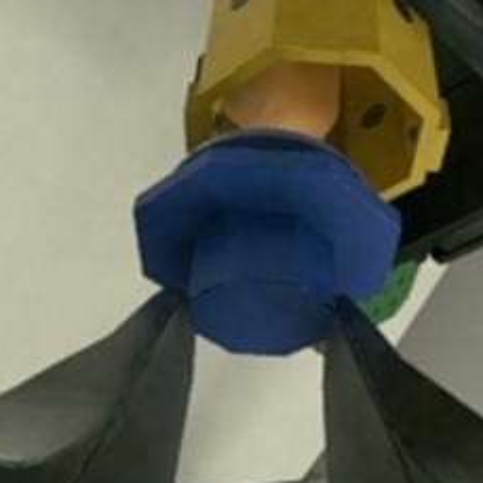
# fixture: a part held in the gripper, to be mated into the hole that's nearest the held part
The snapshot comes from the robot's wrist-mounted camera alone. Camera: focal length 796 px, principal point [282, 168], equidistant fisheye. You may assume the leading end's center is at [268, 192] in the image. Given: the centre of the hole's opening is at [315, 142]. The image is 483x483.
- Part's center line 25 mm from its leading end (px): [261, 301]
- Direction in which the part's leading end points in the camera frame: [0.04, -0.73, 0.68]
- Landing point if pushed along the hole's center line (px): [271, 157]
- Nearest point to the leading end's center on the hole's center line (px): [314, 176]

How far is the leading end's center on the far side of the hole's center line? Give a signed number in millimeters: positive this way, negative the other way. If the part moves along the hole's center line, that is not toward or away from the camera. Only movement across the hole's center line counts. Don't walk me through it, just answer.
+4.9

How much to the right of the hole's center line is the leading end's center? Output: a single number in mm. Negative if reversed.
-8.4

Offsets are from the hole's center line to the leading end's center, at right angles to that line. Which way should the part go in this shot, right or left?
It should go right.
